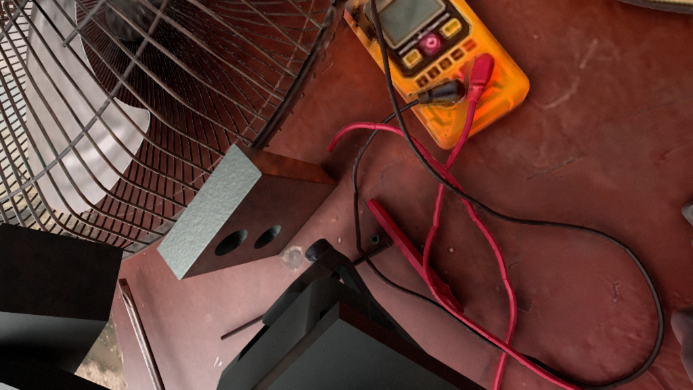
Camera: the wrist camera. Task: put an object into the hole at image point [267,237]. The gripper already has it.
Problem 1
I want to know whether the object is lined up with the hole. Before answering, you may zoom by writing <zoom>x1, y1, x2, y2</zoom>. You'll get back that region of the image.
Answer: <zoom>200, 150, 350, 300</zoom>
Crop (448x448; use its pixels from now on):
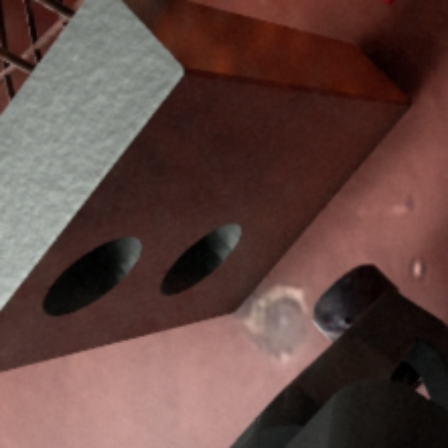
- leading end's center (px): (339, 288)
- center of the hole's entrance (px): (201, 260)
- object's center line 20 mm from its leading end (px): (406, 363)
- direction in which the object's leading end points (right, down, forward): [-0.68, -0.68, 0.28]
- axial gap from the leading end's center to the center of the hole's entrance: 20 mm
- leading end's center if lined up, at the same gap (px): (266, 335)
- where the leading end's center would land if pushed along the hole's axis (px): (276, 218)
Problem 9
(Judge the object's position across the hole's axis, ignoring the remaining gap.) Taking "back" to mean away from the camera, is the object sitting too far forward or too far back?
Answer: too far back
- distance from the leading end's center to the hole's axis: 19 mm
